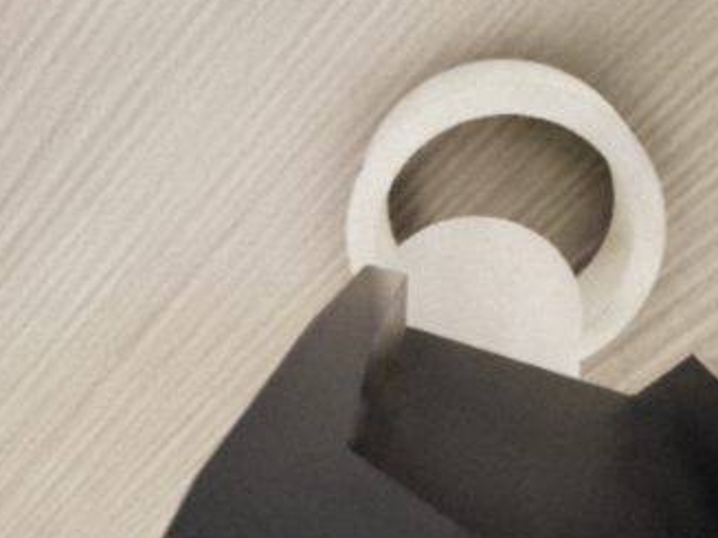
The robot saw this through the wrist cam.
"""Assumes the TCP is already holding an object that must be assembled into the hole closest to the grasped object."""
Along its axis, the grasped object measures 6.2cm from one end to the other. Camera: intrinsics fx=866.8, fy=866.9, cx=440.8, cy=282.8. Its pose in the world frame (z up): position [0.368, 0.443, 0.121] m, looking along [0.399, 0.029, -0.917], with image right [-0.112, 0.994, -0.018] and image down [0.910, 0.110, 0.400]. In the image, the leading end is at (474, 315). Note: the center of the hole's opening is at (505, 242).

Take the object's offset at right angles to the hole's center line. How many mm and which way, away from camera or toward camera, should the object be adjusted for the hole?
3.0 mm toward the camera.

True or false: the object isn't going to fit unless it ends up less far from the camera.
True

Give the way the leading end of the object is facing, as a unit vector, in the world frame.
[0.01, -0.02, -1.00]

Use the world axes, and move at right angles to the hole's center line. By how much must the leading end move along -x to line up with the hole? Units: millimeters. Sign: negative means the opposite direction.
+3.9

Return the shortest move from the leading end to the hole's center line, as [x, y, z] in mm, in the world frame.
[-3.9, 3.8, 0.0]

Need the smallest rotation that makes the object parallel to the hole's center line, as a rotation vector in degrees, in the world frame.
[1, 0, 0]

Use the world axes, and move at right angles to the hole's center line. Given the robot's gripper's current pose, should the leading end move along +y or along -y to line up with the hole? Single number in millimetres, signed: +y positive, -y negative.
+3.8
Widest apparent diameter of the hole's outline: 256 px
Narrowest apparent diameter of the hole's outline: 238 px
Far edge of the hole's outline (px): (514, 355)
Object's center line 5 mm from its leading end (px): (476, 335)
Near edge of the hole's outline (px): (495, 114)
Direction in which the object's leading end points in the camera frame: [0.00, -0.39, 0.92]
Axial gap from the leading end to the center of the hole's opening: 14.7 mm
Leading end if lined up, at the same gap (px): (512, 288)
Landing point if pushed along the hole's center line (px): (472, 266)
